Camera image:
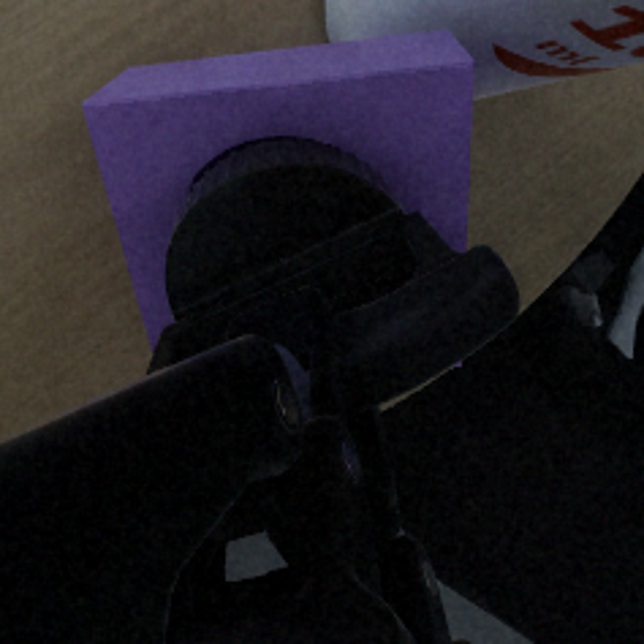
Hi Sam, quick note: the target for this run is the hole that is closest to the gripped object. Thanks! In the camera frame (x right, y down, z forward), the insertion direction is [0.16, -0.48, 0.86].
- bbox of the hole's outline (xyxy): [176, 136, 403, 333]
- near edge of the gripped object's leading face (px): (306, 137)
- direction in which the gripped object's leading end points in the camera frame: [0.05, -0.43, 0.90]
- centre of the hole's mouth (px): (285, 244)
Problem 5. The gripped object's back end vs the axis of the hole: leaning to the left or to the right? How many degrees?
right, 6°
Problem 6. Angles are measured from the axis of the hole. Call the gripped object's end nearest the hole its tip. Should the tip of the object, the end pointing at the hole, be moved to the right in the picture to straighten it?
Yes
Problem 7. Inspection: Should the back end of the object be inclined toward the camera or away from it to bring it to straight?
The back end should be inclined 4° away from the camera.
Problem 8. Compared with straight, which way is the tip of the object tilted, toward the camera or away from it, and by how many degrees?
Away from the camera, 4°
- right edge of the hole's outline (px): (400, 263)
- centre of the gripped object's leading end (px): (289, 248)
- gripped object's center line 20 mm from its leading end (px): (291, 284)
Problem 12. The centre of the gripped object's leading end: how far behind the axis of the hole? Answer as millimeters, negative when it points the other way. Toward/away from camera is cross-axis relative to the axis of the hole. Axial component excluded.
-2.2
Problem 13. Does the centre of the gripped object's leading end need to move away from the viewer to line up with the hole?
yes
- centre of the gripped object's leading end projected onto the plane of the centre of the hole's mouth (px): (290, 238)
